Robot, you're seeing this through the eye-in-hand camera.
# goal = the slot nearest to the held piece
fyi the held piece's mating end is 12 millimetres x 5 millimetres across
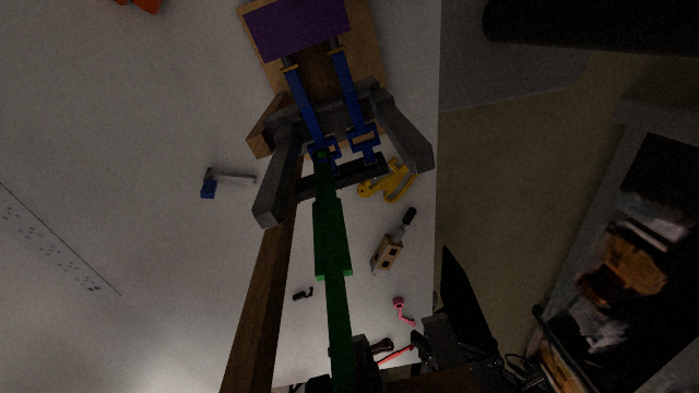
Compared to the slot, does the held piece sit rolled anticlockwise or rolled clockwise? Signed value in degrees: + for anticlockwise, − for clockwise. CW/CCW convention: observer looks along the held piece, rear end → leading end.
-11

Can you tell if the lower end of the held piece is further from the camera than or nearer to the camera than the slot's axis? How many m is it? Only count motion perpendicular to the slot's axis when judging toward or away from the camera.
Nearer, 0.003 m

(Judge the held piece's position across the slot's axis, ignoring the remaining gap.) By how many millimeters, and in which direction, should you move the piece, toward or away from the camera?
3 mm away from the camera

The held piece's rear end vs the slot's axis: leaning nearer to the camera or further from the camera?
Further

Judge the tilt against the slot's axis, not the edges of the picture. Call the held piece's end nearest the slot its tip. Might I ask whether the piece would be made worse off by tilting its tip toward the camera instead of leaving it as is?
Yes

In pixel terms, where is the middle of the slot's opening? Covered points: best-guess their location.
[324, 152]

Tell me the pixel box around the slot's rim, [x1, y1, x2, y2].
[311, 144, 337, 160]

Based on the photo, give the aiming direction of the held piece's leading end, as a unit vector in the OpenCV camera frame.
[-0.14, -0.66, 0.74]
